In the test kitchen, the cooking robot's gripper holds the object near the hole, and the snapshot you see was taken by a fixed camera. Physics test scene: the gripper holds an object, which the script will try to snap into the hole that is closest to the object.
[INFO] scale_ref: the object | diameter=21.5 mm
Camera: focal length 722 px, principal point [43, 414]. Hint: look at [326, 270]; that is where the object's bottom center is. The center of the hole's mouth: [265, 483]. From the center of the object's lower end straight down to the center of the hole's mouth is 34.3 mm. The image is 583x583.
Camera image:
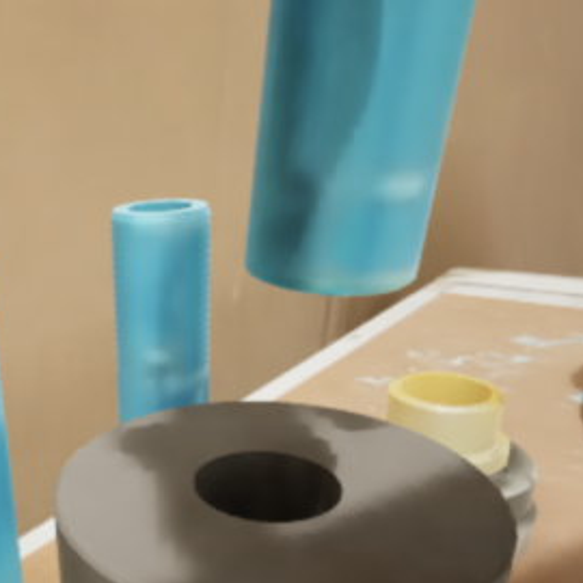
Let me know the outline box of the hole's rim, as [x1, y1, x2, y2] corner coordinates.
[193, 451, 342, 522]
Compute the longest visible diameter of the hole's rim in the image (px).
149
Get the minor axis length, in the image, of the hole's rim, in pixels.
70
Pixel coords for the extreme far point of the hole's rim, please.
[269, 451]
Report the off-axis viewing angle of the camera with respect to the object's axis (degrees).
73.5
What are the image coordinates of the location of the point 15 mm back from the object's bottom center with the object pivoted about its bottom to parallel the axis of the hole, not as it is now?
[335, 152]
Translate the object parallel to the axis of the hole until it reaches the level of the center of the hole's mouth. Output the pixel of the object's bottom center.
[308, 493]
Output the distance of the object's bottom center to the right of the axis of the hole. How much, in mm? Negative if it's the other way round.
6
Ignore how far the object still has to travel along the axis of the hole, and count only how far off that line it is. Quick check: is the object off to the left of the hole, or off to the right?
It's off to the right.
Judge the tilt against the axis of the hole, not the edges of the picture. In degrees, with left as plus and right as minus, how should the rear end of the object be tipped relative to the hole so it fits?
+3.9°
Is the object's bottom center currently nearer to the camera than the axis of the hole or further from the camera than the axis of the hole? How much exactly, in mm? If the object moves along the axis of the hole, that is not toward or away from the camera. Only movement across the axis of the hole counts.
2 mm nearer
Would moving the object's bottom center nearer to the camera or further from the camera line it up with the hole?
Further
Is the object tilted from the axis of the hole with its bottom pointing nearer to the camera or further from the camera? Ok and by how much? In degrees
3.2 deg further
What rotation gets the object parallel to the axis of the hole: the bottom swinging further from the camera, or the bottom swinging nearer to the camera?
Nearer
